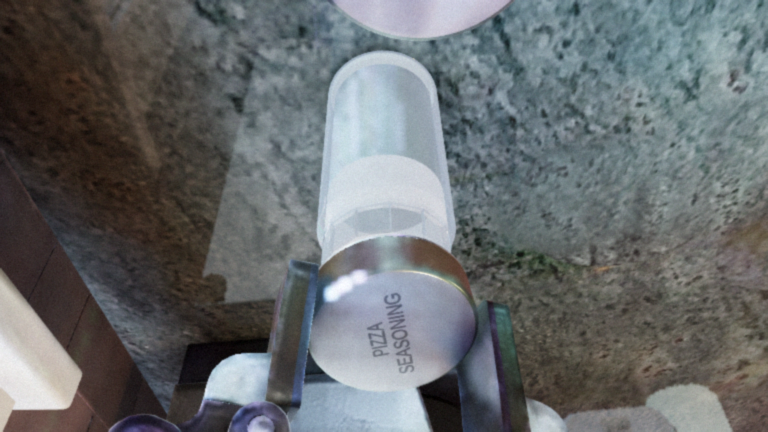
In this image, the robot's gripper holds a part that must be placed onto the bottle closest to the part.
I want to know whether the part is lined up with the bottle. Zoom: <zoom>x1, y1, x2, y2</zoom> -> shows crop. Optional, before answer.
<zoom>260, 180, 510, 430</zoom>
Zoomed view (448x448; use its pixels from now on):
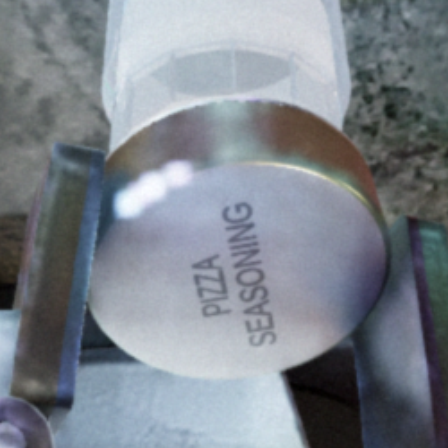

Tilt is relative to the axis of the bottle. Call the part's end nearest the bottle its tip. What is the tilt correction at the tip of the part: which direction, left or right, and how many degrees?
Right, 5°

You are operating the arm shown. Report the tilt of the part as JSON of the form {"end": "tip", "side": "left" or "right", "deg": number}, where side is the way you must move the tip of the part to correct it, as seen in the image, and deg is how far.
{"end": "tip", "side": "right", "deg": 5}

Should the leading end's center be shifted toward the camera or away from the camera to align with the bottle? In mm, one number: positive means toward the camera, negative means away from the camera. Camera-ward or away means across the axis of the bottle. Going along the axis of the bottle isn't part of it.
-2.2

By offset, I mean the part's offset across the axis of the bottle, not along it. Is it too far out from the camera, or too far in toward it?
Too far in toward the camera, 2.2 mm.

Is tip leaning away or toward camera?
away

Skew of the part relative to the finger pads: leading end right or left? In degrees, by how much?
1 deg left
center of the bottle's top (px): (228, 166)
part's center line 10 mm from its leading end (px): (237, 260)
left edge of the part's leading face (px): (84, 225)
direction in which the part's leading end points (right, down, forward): [-0.09, -0.55, 0.83]
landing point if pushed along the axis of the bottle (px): (228, 157)
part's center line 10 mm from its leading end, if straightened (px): (231, 270)
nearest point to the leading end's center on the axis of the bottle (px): (230, 222)
